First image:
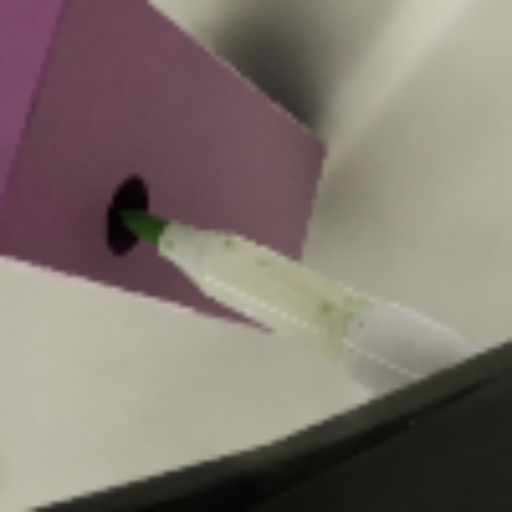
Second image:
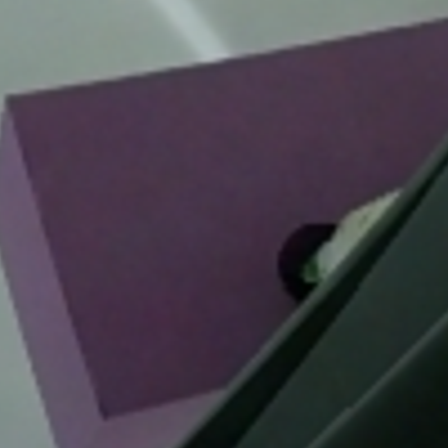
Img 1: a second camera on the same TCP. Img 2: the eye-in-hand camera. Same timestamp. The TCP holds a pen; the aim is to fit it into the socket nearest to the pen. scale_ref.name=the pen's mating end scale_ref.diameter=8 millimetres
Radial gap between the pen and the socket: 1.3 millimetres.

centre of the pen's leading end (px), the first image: (122, 214)
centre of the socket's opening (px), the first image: (127, 215)
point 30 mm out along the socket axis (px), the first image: (341, 259)
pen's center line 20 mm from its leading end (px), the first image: (253, 280)
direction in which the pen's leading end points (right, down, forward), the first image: [-0.87, -0.36, 0.35]
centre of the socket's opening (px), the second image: (327, 268)
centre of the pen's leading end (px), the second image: (308, 273)
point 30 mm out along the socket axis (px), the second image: (435, 141)
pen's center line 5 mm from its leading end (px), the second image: (328, 266)
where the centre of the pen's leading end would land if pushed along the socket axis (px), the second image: (306, 275)
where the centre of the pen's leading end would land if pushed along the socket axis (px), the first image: (118, 213)

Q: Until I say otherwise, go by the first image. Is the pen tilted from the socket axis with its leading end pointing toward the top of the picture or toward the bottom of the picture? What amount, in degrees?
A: 13° up

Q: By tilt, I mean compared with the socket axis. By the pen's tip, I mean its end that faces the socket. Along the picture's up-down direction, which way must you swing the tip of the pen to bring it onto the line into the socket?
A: Downward

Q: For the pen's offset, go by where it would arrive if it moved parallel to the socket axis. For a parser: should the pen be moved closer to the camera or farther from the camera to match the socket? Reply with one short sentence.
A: It should be moved farther from the camera.

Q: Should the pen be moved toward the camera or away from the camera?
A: away from the camera

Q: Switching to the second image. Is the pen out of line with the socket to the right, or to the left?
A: left

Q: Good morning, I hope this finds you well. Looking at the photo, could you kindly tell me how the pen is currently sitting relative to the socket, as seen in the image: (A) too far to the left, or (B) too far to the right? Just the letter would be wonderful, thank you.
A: A

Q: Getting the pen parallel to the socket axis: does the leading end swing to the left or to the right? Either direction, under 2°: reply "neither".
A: right
